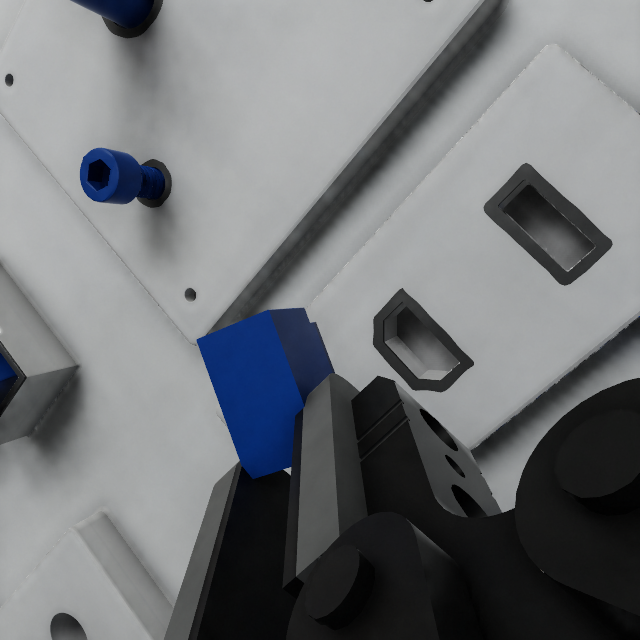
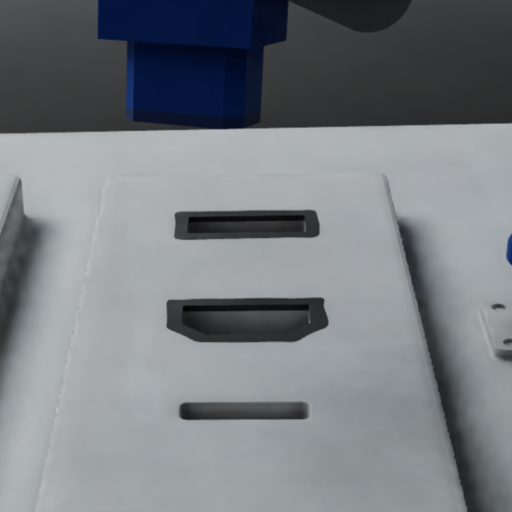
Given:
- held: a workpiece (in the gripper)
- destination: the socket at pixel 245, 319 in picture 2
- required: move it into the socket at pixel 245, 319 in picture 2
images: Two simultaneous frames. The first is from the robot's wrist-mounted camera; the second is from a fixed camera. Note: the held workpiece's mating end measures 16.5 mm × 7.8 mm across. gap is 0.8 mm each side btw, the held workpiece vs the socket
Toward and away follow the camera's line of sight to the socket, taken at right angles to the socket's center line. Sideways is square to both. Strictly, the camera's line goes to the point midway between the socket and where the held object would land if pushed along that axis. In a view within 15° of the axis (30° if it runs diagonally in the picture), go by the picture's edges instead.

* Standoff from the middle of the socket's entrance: 31.5 mm
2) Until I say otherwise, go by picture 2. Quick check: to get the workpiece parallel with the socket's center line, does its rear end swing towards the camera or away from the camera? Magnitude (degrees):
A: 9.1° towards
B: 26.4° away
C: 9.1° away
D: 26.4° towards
A
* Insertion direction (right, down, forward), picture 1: [0.41, -0.12, 0.90]
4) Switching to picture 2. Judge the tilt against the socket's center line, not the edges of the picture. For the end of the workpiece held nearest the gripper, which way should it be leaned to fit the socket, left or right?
left
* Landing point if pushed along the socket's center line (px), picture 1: [370, 344]
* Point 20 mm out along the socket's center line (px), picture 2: [245, 185]
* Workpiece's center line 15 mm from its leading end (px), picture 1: [284, 384]
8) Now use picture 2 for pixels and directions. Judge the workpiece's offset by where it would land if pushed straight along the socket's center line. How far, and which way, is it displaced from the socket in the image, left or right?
7.4 mm left
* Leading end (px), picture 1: [312, 371]
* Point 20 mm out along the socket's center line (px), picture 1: [387, 362]
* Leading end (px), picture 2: [189, 121]
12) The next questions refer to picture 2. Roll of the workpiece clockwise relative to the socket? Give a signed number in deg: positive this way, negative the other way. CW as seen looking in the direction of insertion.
22.4
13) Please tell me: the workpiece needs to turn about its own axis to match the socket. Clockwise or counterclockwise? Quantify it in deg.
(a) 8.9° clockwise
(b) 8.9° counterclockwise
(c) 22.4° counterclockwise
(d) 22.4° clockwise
c
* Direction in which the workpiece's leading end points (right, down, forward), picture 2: [-0.01, 0.92, 0.40]
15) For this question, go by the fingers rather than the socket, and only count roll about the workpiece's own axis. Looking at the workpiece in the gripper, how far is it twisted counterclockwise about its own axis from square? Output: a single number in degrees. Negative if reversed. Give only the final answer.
-22.6
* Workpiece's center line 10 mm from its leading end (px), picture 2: [192, 40]
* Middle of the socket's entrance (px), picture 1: [414, 346]
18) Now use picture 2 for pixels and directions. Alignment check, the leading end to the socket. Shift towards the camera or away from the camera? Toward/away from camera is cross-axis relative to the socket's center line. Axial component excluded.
Away
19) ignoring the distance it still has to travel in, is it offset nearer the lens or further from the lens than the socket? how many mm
nearer the lens, 7.4 mm
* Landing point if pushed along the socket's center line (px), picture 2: [193, 342]
